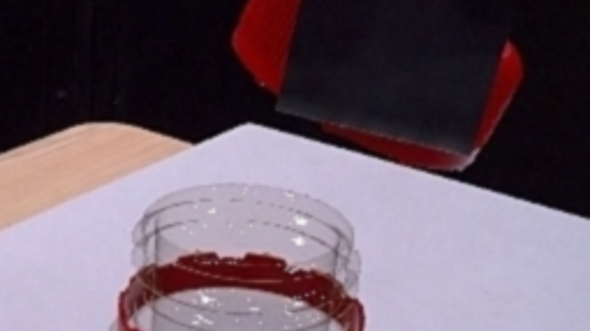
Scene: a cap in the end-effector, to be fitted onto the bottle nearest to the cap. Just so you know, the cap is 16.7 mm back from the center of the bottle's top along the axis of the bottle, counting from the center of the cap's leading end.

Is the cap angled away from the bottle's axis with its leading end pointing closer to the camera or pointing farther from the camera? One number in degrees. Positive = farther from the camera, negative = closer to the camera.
+1.3
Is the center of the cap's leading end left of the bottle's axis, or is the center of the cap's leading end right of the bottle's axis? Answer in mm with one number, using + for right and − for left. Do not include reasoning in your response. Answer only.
+10.4
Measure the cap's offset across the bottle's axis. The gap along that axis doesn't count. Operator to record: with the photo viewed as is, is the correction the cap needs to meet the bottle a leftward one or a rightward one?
Leftward
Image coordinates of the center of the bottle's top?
(248, 223)
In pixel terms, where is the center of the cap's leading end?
(351, 97)
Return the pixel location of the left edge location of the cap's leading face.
(231, 40)
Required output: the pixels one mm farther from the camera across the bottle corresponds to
3.5
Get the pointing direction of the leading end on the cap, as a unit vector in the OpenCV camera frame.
[-0.40, 0.80, 0.44]
